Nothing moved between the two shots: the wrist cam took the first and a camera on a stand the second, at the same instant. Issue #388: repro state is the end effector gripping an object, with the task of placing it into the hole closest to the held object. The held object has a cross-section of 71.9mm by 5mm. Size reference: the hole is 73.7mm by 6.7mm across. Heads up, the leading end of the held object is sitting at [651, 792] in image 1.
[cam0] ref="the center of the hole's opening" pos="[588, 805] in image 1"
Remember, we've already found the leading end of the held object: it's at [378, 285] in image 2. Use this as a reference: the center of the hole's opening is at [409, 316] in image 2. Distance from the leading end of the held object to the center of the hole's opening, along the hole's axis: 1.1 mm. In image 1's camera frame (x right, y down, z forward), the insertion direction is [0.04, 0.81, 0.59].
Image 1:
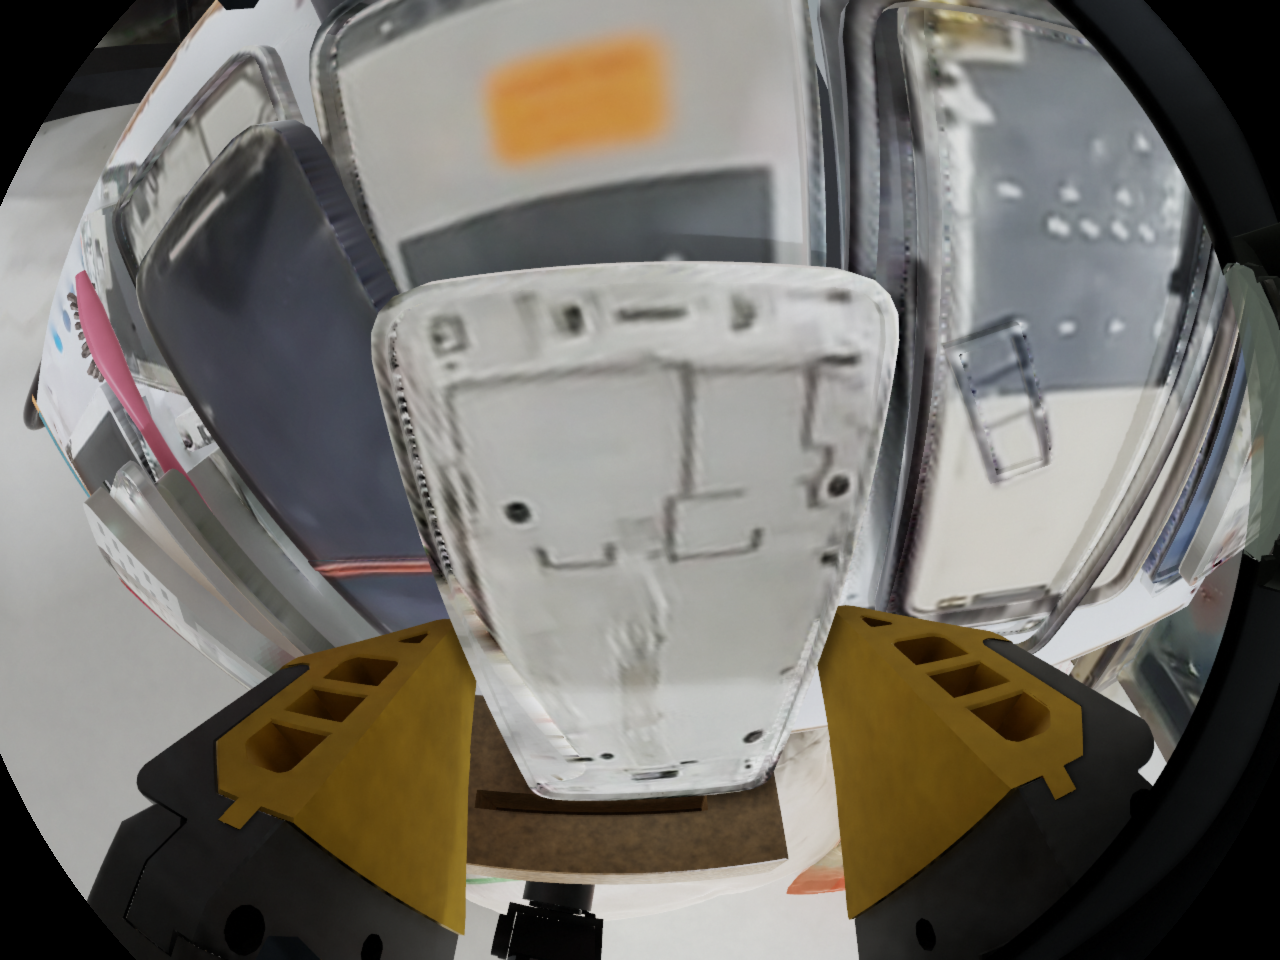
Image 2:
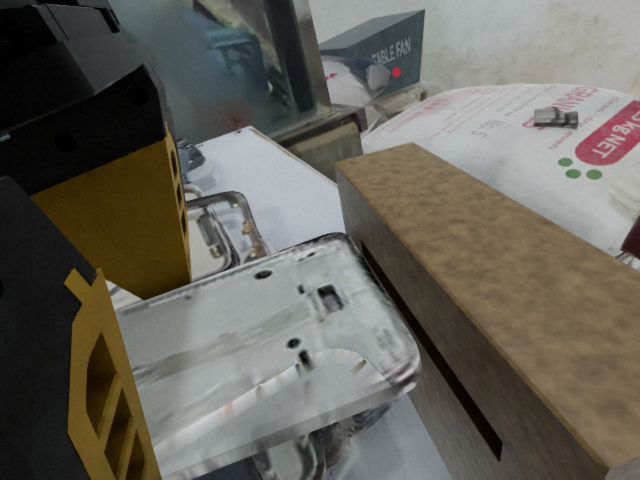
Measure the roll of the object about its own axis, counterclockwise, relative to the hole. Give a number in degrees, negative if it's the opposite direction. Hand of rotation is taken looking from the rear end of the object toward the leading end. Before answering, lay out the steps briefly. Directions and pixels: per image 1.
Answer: Across its leading end, its midline runs from [548, 792] to [752, 782]
Matched to the hole, that would run from [548, 791] to [752, 783]
So it's rolled about 1° counterclockwise
So: 1
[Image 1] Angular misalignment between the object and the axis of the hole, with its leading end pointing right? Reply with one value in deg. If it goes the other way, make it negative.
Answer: -2
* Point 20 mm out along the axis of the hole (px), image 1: [578, 787]
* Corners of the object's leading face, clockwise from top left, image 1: [549, 786], [751, 776], [754, 789], [548, 799]
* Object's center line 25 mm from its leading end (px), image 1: [650, 758]
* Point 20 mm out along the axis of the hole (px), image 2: [335, 340]
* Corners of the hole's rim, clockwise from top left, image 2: [360, 238], [502, 442], [499, 463], [362, 254]
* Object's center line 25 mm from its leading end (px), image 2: [302, 314]
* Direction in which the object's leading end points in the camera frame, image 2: [0.94, -0.35, 0.05]
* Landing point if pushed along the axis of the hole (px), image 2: [381, 284]
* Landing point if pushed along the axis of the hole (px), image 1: [651, 793]
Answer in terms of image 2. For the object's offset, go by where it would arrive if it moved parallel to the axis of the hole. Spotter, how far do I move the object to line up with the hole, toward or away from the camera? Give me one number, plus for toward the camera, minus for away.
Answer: +16.9 mm
